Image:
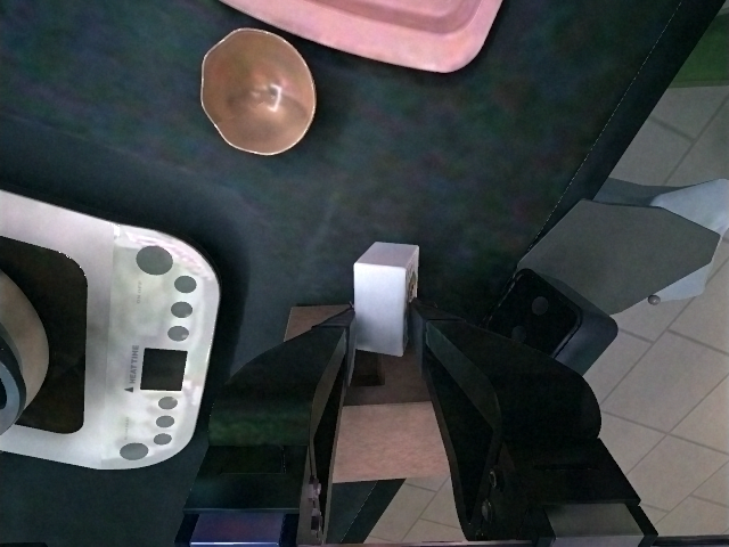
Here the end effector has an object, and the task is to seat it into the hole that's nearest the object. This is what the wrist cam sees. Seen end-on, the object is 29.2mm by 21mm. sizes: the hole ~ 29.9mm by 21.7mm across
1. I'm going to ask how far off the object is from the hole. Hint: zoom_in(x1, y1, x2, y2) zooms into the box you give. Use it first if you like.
zoom_in(260, 200, 480, 420)
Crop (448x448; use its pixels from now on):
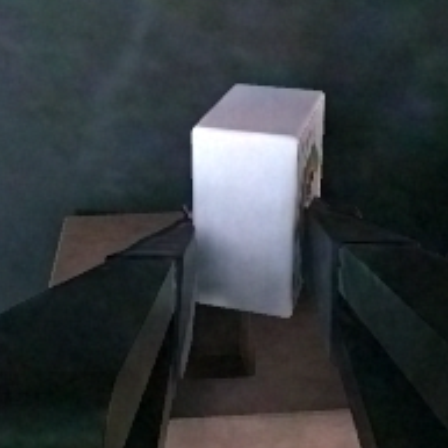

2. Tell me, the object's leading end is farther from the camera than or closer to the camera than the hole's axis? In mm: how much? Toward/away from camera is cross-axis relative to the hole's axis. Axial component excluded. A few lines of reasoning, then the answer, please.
Leading end at x=259, y=274, hole at x=201, y=330
Gap along the axis ≈ 12.1 mm
Pushed straight in, it lands at x=258, y=321
Its miss has a component of 8.4 px farther from the camera
Scale that way ≈ 2.95 px/mm
Offset = 8.4 / 2.95 = 2.8 mm
Answer: 2.8 mm farther

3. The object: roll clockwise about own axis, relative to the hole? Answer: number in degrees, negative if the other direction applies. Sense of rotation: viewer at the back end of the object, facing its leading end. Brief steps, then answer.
Across its leading end, its midline runs from x=214, y=267 to x=305, y=281
Matched to the hole, that would run from x=212, y=276 to x=305, y=272
So it's rolled about 21° clockwise
Answer: 21

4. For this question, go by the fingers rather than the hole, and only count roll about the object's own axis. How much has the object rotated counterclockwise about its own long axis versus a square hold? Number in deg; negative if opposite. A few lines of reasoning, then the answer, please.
Across its leading end, its midline runs from x=214, y=267 to x=305, y=281
Square in the fingers, that would run from x=212, y=274 to x=305, y=274
So it's rolled about 18° clockwise
Answer: -18

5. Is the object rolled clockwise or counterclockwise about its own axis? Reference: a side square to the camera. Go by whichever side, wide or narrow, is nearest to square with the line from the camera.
clockwise

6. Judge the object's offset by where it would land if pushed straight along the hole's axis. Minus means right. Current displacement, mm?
-12.3 mm

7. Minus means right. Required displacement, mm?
12.3 mm
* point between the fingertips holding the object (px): x=247, y=221
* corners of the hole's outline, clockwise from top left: x=150, y=291, x=244, y=286, x=260, y=376, x=148, y=382
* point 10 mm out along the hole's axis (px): x=200, y=291
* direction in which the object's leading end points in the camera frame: [0.00, 0.93, 0.37]
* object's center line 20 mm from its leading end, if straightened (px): x=260, y=189
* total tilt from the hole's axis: 3 deg
